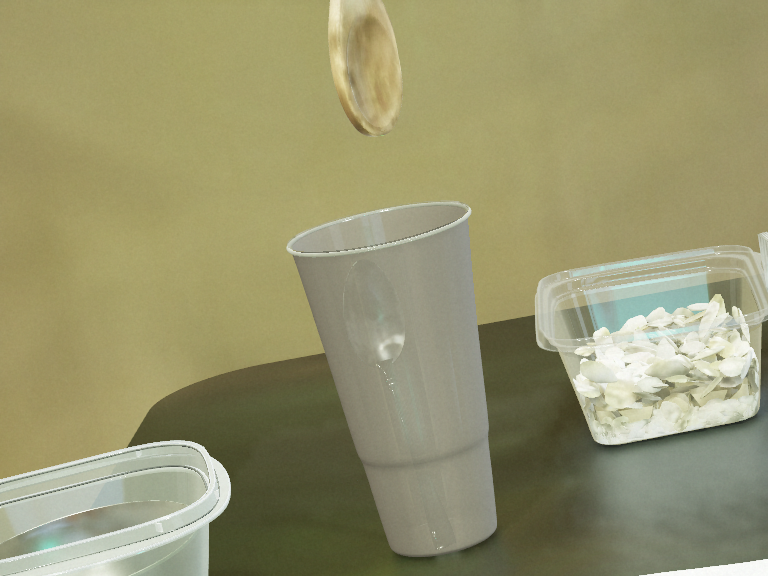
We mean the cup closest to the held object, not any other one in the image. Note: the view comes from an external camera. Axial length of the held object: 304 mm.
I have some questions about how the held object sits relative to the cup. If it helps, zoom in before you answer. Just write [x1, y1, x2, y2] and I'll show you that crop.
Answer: [290, 0, 660, 370]
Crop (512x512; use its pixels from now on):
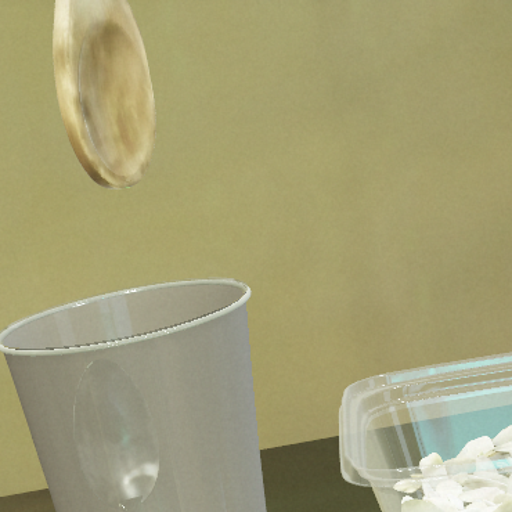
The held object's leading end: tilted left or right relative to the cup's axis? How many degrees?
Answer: 3° left
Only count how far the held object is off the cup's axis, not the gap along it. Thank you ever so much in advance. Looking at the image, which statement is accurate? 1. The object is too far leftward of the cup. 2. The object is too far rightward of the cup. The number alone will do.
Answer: 2
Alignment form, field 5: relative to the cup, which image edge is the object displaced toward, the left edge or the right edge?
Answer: Right edge
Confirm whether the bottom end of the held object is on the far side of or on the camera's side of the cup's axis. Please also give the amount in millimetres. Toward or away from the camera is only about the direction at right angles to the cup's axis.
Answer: Can't tell exactly from this view: somewhere between 15.0 mm to the camera's side and 3.0 mm to the camera's side. I'd look again from closer, or from another side.
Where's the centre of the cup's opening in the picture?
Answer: (121, 312)
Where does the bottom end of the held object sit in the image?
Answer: (123, 187)
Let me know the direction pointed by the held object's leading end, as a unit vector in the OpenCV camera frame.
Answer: [0.14, 0.97, 0.19]
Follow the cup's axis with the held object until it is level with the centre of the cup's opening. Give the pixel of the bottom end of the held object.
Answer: (148, 310)
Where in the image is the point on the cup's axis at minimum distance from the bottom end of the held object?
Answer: (96, 191)
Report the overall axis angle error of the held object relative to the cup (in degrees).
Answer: 4
